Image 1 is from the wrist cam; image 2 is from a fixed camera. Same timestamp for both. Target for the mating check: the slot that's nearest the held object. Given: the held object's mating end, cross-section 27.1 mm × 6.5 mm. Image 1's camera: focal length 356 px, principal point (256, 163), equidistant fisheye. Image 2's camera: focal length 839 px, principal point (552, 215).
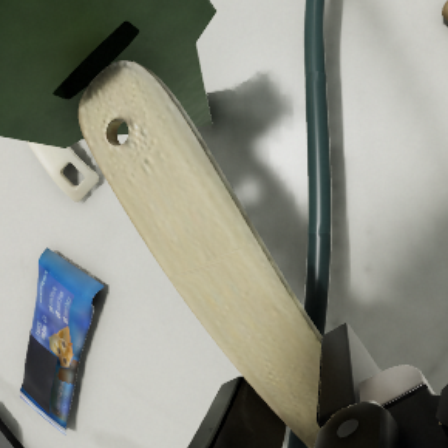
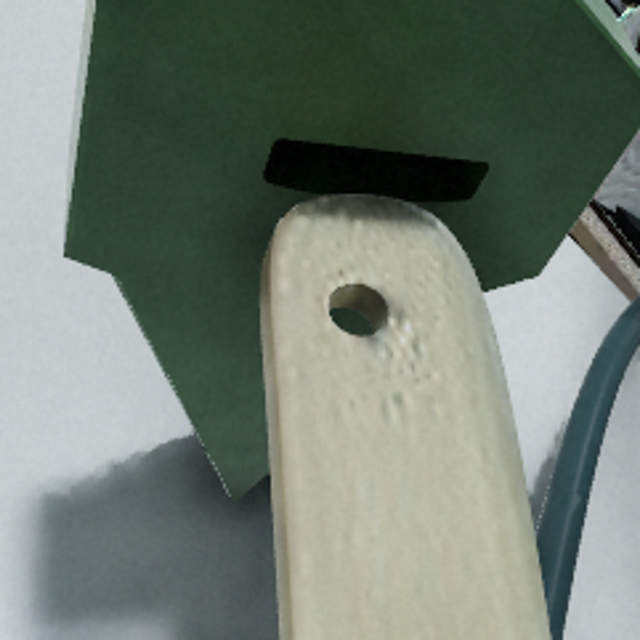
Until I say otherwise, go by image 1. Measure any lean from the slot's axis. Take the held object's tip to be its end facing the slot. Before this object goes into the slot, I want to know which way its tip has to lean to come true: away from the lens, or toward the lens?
Away from the lens
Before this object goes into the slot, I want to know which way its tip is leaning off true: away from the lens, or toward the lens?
Toward the lens
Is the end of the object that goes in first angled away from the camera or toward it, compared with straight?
toward
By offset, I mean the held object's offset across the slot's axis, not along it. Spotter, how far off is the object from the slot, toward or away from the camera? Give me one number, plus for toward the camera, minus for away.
-4.1 mm
